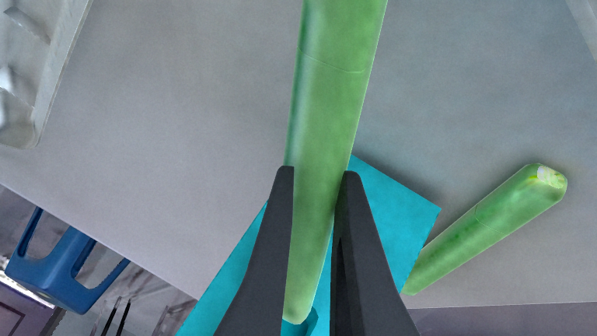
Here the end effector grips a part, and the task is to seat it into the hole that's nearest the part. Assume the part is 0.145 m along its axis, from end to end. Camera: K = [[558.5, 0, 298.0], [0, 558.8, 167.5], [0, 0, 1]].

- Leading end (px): [289, 310]
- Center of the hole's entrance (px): [289, 315]
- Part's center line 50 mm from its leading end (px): [304, 223]
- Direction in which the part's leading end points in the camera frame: [-0.10, 0.67, 0.74]
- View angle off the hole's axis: 15°
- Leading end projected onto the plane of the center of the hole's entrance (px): [285, 315]
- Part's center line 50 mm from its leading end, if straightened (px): [320, 270]
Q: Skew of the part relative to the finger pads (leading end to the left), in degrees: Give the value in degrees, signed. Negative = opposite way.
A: 0
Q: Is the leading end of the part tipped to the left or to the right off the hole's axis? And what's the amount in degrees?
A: Right, 4°
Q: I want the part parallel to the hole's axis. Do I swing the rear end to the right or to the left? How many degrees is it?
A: Right, 4°
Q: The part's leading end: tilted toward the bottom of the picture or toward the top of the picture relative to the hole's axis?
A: Down
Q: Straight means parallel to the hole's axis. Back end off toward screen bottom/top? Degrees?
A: Toward screen top, 16°
